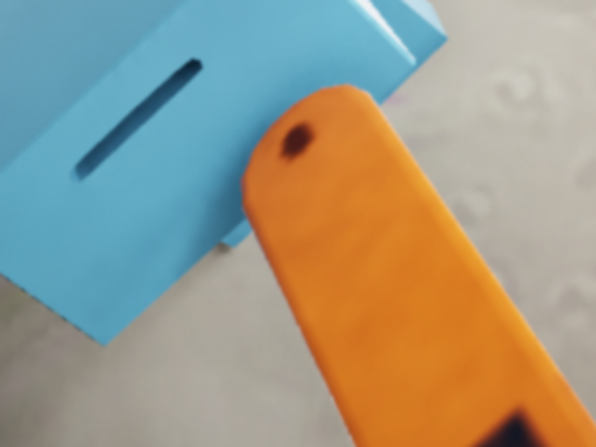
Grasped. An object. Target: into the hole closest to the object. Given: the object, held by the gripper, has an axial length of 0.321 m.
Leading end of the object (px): (284, 115)
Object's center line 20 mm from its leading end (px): (357, 245)
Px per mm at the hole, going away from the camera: 9.8
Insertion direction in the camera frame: [-0.30, -0.43, 0.85]
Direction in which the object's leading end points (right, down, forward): [-0.31, -0.44, 0.85]
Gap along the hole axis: 1.6 mm
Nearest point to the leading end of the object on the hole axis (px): (137, 129)
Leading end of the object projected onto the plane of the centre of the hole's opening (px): (279, 106)

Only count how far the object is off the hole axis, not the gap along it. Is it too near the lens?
No
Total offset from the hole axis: 13.1 mm
